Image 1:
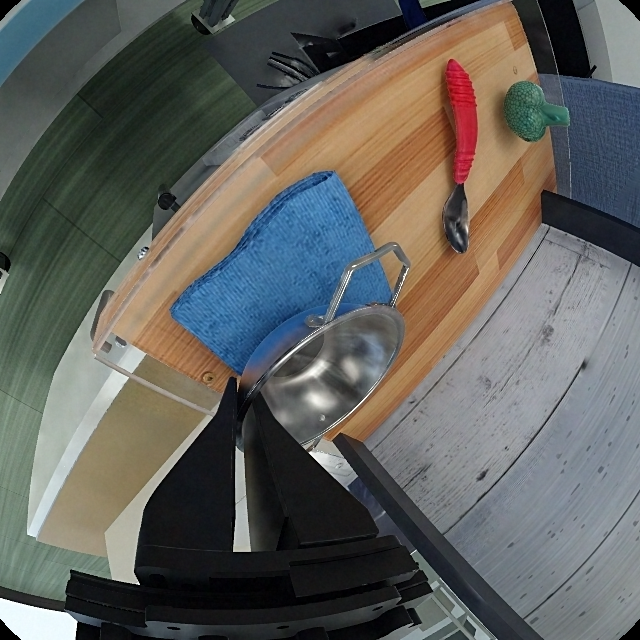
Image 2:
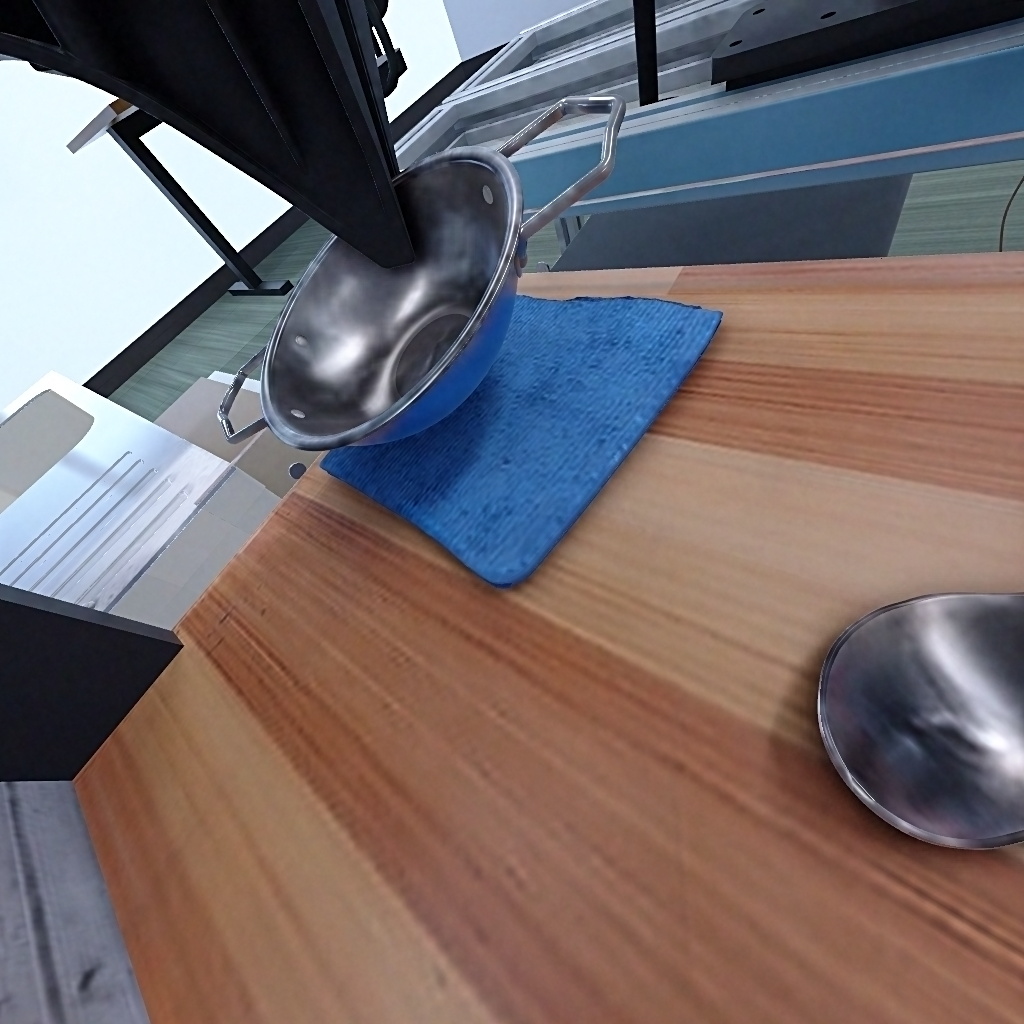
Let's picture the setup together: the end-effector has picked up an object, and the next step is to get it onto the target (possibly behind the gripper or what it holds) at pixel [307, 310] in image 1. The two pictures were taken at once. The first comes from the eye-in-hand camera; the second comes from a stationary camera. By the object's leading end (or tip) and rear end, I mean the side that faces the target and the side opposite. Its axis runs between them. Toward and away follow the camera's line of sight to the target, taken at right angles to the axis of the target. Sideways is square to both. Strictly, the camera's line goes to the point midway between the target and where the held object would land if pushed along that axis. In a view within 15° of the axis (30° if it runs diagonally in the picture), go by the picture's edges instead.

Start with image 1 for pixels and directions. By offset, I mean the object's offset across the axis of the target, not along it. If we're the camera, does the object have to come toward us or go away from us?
toward us
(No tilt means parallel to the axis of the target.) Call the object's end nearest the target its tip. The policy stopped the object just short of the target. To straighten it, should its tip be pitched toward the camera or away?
Its tip should be pitched away from the camera.
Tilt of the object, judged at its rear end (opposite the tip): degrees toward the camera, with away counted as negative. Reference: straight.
-14°
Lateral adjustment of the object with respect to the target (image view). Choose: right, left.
Right
